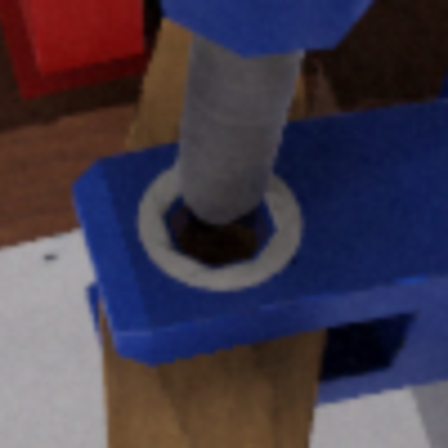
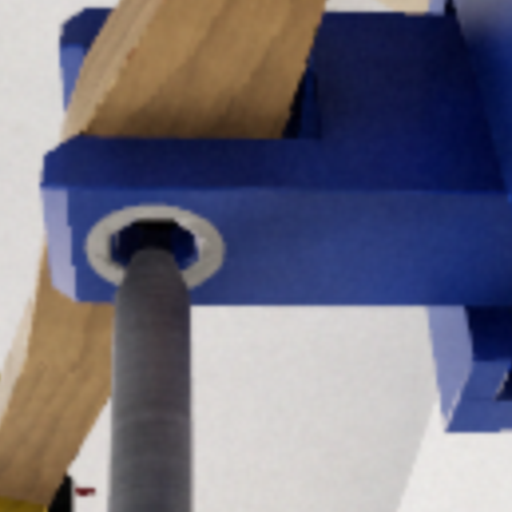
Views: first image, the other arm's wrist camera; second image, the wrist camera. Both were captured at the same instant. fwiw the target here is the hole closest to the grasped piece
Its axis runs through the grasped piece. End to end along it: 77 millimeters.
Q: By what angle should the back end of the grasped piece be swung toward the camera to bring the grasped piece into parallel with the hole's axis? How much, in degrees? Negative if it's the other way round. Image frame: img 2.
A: +3.8
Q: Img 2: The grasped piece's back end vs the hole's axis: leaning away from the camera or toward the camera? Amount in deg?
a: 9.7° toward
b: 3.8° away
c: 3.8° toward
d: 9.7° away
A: b
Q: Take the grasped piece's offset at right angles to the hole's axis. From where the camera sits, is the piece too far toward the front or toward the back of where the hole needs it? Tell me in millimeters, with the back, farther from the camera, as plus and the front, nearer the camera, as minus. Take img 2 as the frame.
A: -0.8 mm
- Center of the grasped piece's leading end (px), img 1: (216, 204)
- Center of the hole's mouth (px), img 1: (219, 220)
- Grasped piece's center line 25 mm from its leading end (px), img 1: (246, 50)
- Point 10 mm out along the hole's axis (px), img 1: (226, 162)
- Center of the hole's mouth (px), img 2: (154, 250)
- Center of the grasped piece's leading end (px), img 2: (152, 258)
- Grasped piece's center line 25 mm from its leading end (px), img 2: (150, 475)
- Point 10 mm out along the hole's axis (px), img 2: (153, 326)
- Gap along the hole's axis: 1.8 mm
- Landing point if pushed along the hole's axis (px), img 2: (153, 246)
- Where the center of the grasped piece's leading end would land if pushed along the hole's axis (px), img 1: (215, 214)
